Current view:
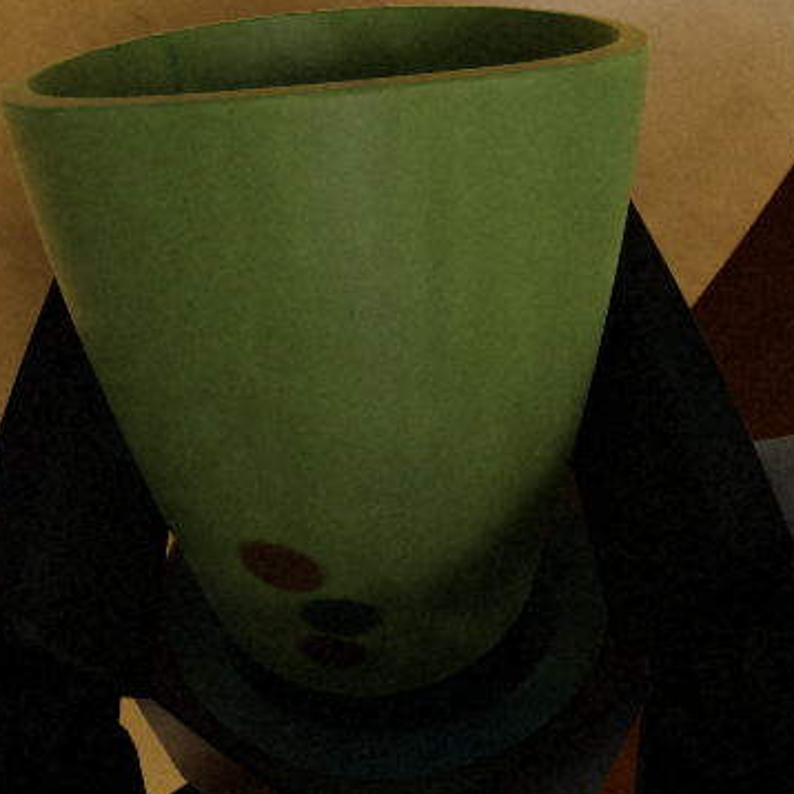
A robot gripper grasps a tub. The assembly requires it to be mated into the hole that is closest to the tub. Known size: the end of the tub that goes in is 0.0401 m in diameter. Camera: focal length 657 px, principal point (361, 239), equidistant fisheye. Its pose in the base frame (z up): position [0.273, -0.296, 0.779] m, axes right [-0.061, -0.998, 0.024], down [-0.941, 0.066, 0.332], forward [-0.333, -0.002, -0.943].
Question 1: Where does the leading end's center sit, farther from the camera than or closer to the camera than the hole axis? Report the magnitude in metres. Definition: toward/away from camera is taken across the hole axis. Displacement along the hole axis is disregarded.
Farther, 0.0001 m

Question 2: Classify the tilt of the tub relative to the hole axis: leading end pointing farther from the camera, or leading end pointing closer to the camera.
Farther

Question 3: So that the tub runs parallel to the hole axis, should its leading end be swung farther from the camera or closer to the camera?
Closer

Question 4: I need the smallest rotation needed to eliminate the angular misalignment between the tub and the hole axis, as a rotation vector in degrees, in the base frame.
[0, 5, -1]

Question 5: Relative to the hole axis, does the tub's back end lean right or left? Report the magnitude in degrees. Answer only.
Left, 1°

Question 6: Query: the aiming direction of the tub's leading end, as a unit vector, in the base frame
[-1.00, -0.01, -0.08]

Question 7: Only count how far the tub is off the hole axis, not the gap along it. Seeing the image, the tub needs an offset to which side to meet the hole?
The right

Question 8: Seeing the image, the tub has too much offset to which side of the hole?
The left

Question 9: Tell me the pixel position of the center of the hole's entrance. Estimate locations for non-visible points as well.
(386, 581)

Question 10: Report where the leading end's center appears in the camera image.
(369, 559)

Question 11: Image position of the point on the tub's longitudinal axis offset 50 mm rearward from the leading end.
(327, 105)

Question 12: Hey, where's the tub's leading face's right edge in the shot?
(528, 541)

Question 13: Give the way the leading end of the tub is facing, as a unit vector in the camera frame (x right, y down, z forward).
[0.07, 0.91, 0.41]

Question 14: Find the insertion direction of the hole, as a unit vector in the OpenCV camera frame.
[0.06, 0.94, 0.33]

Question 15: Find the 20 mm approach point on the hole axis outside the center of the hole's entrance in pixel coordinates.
(378, 449)

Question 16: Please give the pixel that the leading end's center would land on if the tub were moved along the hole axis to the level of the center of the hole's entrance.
(371, 581)

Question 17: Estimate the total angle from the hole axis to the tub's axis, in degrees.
5°
